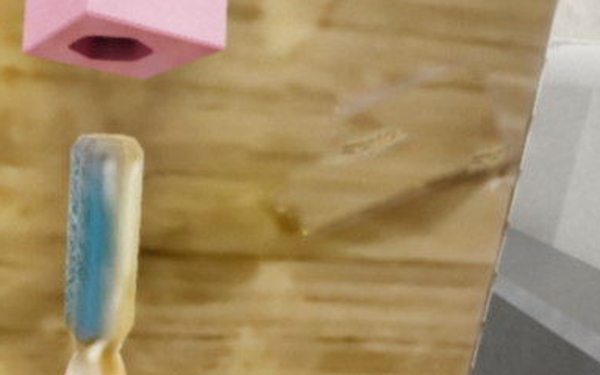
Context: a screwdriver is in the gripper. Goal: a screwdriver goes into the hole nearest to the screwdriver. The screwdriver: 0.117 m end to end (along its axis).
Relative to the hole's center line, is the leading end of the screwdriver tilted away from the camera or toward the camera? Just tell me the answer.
Toward

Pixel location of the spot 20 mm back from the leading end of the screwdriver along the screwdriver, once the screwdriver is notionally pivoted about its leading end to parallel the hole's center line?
[102, 240]

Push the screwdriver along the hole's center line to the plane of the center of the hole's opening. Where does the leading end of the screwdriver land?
[112, 56]

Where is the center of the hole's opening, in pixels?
[111, 49]

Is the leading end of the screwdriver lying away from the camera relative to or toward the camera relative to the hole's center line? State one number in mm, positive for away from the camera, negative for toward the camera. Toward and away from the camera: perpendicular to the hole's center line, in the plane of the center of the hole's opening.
4

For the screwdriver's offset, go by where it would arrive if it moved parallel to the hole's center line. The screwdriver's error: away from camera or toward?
Away from the camera.

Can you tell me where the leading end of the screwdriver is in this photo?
[108, 134]
